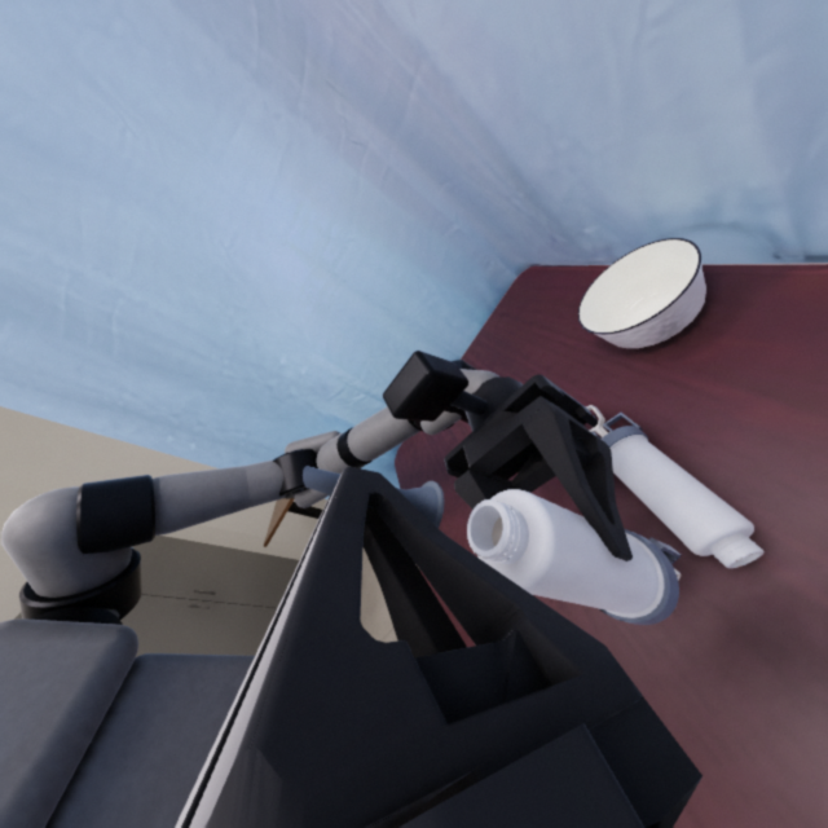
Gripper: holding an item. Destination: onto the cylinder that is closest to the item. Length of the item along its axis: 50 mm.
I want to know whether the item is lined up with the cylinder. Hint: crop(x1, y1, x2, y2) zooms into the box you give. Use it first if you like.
crop(290, 350, 620, 680)
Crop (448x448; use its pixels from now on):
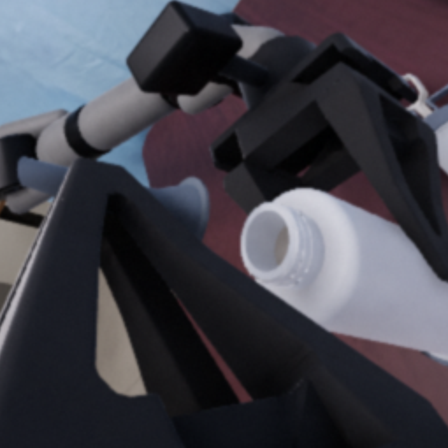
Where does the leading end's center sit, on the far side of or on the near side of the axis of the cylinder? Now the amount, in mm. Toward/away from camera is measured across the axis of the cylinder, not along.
far side, 0.2 mm
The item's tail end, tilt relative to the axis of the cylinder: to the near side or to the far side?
far side
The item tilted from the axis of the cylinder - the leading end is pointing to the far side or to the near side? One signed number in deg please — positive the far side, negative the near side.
-4
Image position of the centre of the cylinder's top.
(265, 239)
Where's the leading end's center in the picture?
(186, 216)
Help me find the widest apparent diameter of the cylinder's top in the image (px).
82 px
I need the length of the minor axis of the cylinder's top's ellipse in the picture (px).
58 px
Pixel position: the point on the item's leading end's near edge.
(207, 223)
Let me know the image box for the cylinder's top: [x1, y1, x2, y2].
[239, 201, 297, 282]
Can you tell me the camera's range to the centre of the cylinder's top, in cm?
13.5 cm
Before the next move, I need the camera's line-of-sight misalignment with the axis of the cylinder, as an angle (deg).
44 degrees
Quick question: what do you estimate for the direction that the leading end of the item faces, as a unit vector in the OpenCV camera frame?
[0.86, 0.36, 0.37]
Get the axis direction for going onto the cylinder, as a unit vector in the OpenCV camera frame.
[0.82, 0.40, 0.42]
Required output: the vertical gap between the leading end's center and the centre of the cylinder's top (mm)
32.1 mm
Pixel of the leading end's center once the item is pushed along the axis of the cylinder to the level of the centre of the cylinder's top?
(265, 241)
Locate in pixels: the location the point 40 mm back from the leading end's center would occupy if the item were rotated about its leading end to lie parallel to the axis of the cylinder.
(57, 175)
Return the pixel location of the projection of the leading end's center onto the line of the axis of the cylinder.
(187, 214)
